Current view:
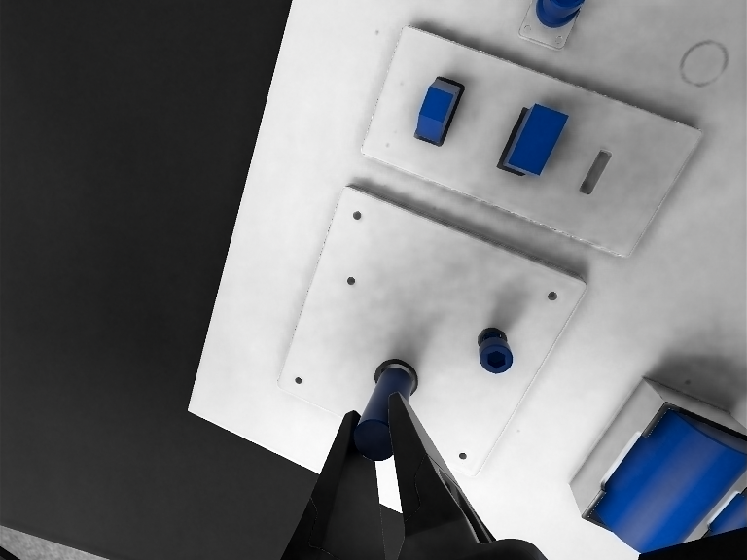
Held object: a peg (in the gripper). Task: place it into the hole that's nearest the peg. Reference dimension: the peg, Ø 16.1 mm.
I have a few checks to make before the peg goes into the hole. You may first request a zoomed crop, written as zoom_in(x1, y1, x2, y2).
zoom_in(340, 340, 480, 480)
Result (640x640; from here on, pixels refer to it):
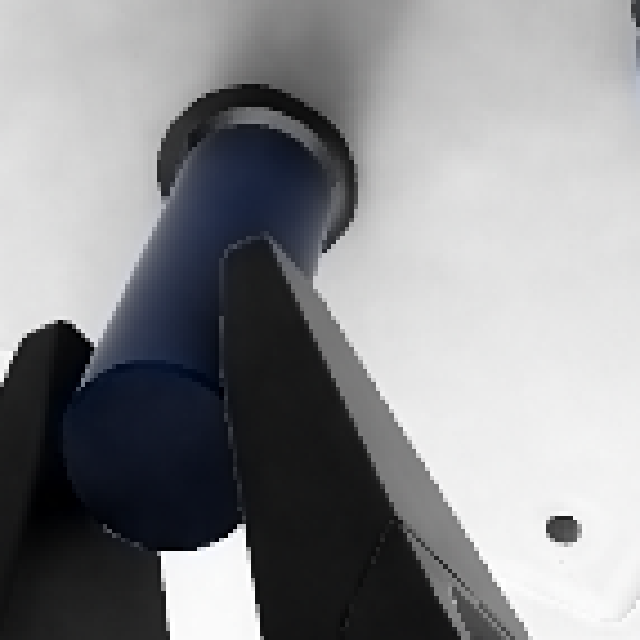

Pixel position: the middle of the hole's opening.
[256, 180]

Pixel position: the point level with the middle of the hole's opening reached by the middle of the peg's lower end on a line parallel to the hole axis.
[258, 183]

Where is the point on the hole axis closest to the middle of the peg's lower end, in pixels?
[252, 192]

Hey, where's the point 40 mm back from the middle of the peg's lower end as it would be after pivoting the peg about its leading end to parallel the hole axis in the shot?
[187, 438]

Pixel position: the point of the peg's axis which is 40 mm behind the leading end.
[181, 397]

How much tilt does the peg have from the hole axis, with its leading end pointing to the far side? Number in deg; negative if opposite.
5

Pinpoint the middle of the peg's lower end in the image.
[255, 195]

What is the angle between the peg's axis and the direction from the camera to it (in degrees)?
26°

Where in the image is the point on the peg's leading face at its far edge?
[235, 263]

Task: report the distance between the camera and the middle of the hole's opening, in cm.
19.3 cm
